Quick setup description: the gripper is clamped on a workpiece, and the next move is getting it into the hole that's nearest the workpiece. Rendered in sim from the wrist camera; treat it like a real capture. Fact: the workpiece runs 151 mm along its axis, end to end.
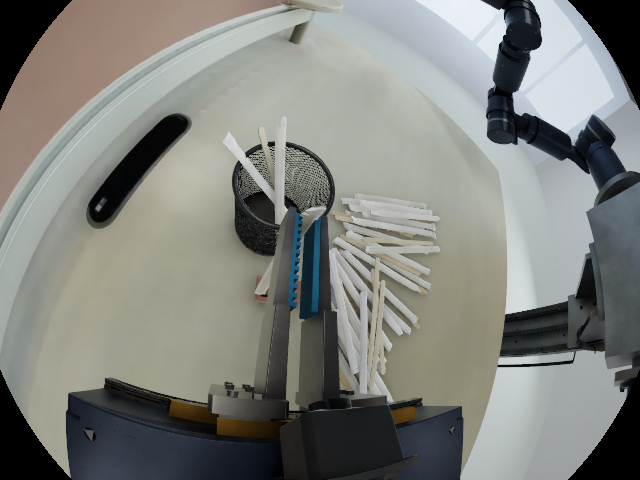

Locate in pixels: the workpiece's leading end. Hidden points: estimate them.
(259, 293)

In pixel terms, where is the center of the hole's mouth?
(265, 295)

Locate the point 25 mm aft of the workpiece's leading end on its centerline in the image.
(263, 286)

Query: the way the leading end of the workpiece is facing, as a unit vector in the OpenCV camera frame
[-0.39, 0.46, 0.80]

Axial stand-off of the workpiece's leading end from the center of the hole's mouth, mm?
Hard to tell when looking along the axis: about 6 to 32 mm. A side view would help.

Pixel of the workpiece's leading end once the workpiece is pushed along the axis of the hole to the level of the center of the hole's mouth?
(258, 294)

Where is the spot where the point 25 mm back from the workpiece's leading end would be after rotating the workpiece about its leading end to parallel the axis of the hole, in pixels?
(261, 290)

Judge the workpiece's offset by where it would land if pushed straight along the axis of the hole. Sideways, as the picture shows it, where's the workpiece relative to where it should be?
Too far left

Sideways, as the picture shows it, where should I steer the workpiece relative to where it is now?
Further right

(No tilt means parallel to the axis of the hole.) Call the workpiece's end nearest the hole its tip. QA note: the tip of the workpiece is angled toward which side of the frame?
Left

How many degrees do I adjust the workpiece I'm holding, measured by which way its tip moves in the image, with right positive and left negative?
3.6°

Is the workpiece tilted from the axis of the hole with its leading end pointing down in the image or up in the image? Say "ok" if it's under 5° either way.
down

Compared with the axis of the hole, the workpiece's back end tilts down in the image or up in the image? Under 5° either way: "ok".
up
